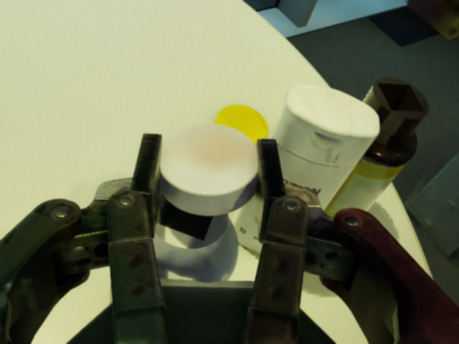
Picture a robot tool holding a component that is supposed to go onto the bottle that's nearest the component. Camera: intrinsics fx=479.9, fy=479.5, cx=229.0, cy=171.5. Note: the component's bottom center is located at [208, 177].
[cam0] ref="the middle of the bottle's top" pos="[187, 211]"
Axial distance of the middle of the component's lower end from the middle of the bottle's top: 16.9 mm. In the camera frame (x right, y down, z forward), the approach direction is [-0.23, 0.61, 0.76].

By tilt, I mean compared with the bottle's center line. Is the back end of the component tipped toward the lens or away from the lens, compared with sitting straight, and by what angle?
Away from the lens, 4°

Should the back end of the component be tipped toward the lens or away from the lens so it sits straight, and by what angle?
Toward the lens, 4°

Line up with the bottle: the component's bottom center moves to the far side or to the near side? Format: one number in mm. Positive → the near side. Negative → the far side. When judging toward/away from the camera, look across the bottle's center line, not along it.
6.9

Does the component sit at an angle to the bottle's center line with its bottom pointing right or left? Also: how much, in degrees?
12 degrees right

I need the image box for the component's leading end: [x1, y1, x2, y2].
[158, 144, 258, 216]

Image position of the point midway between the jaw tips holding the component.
[208, 156]

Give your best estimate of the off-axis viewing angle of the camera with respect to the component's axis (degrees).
44

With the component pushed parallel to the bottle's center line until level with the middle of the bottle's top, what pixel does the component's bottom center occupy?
[200, 201]
